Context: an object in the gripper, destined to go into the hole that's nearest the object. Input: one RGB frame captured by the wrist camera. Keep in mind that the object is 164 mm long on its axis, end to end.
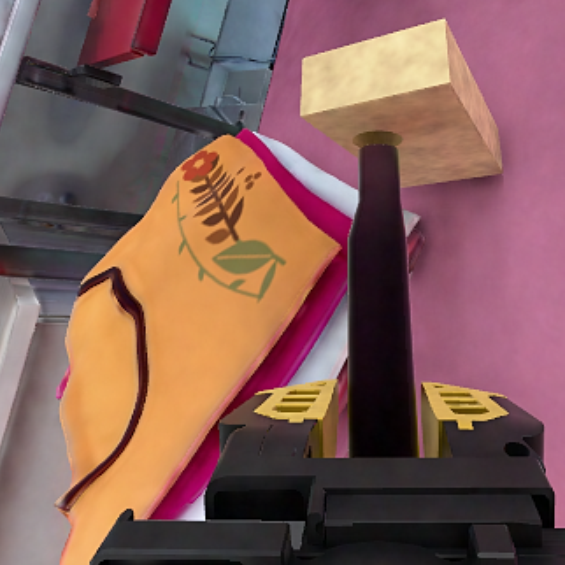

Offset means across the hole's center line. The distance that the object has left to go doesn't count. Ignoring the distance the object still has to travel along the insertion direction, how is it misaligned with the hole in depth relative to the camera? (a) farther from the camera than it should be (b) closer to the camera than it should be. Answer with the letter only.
b

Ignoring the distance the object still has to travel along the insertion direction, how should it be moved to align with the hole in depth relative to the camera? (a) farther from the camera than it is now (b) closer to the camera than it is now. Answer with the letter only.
a

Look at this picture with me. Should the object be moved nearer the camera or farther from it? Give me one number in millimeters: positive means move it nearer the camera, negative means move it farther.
-16.9 mm
